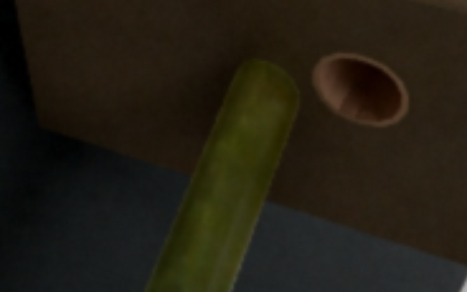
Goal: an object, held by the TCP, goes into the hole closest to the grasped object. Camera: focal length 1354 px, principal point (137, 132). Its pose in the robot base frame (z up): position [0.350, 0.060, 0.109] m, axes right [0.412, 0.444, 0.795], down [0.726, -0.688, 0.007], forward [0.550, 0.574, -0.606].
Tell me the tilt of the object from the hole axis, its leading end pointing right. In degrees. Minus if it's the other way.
-5

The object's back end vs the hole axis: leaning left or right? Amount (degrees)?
right, 5 degrees

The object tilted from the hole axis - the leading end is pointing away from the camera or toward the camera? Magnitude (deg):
away, 3 degrees

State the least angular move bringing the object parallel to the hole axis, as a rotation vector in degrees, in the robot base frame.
[6, 0, -1]

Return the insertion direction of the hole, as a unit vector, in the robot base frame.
[0.01, 1.00, 0.00]

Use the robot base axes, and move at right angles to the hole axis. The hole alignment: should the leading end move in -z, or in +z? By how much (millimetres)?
+z, 9.5 mm

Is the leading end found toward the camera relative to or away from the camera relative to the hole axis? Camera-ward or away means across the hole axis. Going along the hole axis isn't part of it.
away

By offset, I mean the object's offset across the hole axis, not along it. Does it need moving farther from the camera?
No.

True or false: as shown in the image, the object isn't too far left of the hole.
False

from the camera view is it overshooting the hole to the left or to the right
to the left
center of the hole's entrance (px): (360, 90)
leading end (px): (270, 82)
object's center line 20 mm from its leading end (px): (207, 225)

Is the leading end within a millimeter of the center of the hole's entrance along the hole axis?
yes
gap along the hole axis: 0.5 mm
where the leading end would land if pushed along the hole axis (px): (272, 79)
